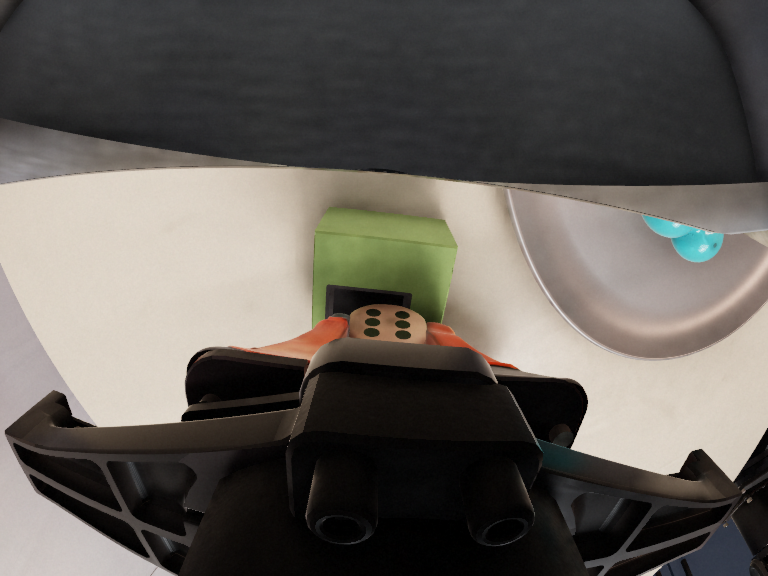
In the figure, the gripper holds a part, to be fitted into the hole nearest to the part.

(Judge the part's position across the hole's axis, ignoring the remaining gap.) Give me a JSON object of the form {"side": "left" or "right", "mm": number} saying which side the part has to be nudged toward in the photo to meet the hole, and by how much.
{"side": "left", "mm": 8.0}
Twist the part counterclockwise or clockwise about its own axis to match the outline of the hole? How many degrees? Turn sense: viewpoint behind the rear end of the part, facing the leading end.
Clockwise, 2.1°
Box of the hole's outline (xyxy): [326, 287, 408, 360]
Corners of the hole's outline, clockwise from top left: [329, 287], [408, 296], [397, 360], [326, 353]
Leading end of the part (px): [385, 334]
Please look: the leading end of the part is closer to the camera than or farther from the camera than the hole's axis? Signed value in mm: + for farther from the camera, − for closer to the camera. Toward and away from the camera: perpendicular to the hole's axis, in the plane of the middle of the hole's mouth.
+3.1
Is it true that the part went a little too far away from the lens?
Yes
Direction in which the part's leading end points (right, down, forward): [0.02, -0.46, 0.89]
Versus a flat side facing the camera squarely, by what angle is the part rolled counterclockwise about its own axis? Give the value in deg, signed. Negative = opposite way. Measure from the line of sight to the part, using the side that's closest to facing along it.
-2.7
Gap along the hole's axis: 0.4 mm
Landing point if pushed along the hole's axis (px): [385, 334]
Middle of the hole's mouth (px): [365, 326]
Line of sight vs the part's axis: 34.7°
